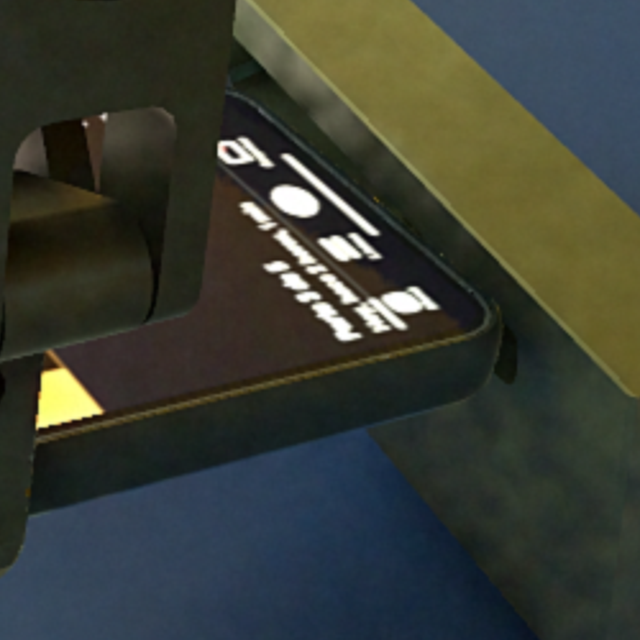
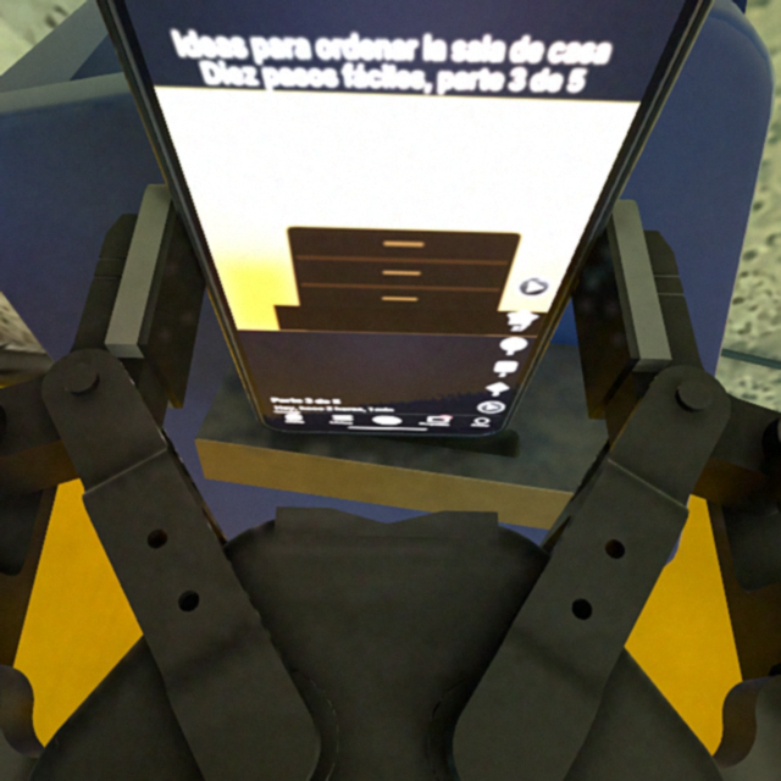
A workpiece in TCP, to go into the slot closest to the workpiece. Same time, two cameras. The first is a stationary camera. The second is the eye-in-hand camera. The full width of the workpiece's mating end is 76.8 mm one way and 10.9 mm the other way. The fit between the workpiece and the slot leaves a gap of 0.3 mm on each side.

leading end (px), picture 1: (367, 220)
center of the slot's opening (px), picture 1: (359, 198)
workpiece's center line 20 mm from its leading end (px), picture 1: (249, 243)
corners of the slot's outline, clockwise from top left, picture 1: (223, 25), (519, 339), (515, 395), (226, 80)
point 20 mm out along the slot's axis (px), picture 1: (241, 253)
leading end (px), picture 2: (382, 422)
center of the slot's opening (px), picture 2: (398, 427)
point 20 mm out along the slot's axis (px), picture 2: (402, 383)
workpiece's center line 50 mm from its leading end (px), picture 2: (386, 340)
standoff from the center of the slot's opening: 0.20 cm
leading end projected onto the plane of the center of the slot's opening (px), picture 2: (382, 426)
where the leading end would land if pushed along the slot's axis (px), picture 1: (379, 215)

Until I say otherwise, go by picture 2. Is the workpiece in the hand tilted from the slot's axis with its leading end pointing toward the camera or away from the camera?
away

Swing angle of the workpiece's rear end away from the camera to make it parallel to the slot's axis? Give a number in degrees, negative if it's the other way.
17

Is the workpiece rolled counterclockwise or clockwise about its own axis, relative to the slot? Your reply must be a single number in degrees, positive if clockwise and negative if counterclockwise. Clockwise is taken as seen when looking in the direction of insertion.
-8

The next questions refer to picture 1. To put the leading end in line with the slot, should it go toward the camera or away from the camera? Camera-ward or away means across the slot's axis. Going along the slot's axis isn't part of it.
away

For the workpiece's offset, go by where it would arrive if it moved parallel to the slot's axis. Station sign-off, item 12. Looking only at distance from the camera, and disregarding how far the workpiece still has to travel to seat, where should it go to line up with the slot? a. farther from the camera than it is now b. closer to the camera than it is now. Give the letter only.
a
